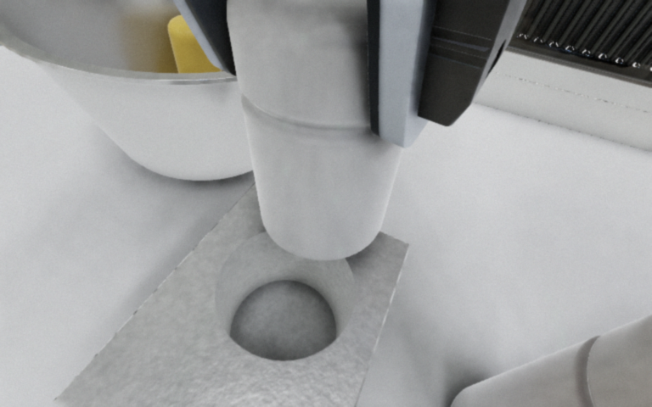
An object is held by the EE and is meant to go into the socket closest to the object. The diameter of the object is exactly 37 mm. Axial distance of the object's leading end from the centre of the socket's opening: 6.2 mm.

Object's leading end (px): (322, 213)
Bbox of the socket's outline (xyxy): [214, 228, 355, 360]
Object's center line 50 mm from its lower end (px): (331, 44)
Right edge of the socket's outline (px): (355, 294)
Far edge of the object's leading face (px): (326, 174)
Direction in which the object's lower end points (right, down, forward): [-0.04, 0.67, 0.74]
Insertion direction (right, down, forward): [-0.13, 0.64, 0.76]
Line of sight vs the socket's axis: 25°
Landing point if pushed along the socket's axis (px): (320, 224)
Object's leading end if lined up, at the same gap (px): (288, 275)

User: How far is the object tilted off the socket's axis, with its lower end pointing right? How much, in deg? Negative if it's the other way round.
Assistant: 5

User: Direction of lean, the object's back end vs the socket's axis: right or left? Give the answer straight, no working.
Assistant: Left

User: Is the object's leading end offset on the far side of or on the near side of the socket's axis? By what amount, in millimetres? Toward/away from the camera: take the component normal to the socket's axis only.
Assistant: Far side, 22 mm

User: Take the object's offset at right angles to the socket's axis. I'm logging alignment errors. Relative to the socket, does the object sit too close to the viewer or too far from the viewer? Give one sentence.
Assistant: It sits too far from the viewer.

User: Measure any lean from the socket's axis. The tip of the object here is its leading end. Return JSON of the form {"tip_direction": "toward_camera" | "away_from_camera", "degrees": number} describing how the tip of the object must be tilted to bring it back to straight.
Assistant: {"tip_direction": "away_from_camera", "degrees": 2}
